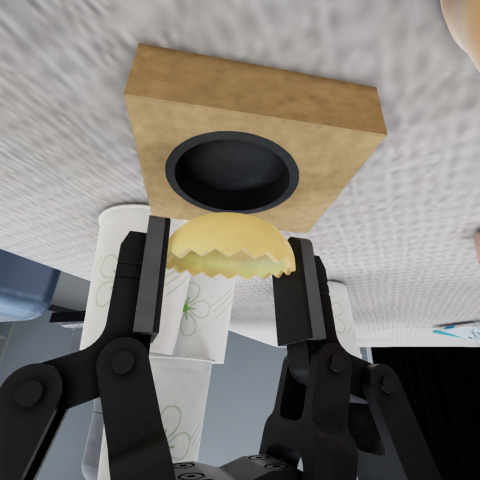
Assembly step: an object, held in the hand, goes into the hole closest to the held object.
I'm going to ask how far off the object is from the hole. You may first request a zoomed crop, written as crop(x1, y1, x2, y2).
crop(100, 60, 350, 310)
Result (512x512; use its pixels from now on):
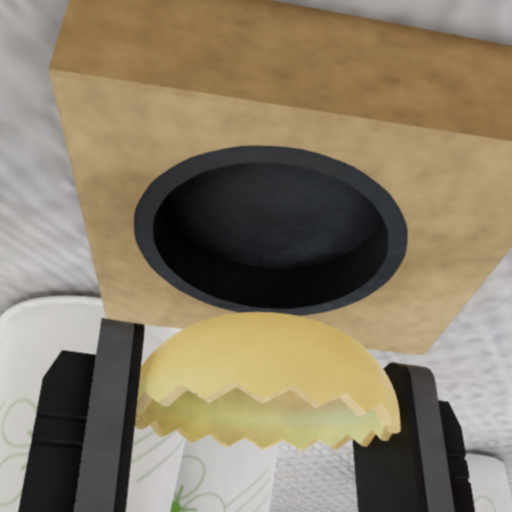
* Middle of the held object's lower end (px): [268, 330]
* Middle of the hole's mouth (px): [270, 248]
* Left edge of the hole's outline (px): [153, 239]
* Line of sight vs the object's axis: 71°
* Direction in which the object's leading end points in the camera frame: [0.04, -0.96, 0.28]
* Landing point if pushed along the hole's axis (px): [274, 246]
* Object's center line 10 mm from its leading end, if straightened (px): [265, 380]
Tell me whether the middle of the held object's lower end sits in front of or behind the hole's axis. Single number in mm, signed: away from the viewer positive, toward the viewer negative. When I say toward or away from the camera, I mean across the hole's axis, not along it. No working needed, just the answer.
-0.5
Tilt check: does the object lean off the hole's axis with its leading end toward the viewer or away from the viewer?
Toward
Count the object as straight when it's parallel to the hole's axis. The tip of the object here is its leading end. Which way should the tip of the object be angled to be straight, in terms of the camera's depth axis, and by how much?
Away from the camera, 9°
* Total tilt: 9°
